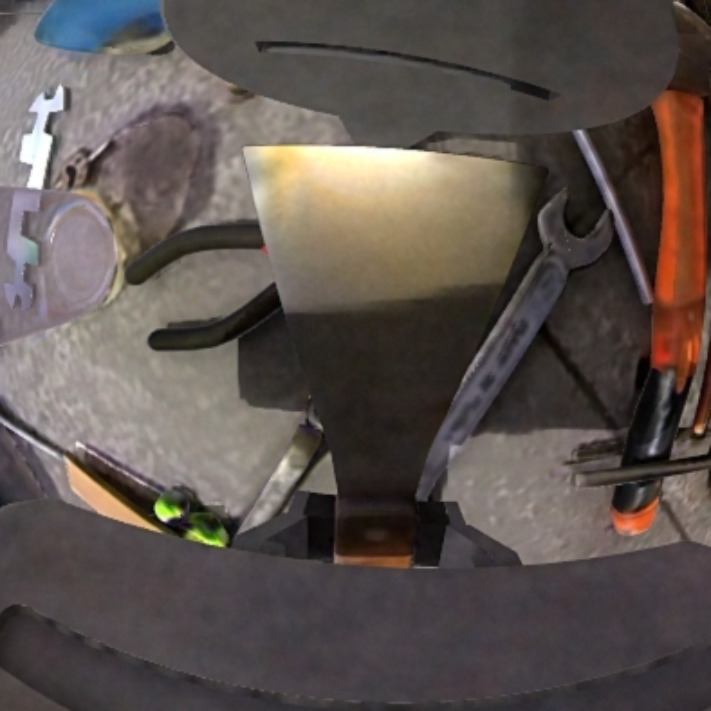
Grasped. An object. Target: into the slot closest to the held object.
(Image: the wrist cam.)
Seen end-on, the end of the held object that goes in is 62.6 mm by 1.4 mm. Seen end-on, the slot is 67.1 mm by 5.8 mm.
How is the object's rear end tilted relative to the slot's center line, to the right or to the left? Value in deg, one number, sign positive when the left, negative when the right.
-3

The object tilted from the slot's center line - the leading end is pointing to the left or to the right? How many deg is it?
Left, 3°

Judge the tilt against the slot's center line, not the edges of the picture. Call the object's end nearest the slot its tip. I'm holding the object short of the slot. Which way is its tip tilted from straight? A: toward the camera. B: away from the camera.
A

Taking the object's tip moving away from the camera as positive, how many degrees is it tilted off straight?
-13°

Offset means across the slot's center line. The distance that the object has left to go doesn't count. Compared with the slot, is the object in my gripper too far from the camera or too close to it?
It's too close to the camera.

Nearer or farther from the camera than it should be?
nearer

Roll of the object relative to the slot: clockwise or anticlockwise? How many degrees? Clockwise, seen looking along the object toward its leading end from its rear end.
0°
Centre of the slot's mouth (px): [413, 61]
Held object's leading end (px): [402, 147]
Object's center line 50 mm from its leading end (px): [386, 372]
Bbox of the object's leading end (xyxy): [242, 145, 548, 166]
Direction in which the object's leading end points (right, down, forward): [0.07, -0.90, -0.43]
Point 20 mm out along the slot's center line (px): [401, 146]
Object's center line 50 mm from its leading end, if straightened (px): [371, 393]
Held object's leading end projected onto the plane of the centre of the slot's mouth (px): [415, 54]
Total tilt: 13°
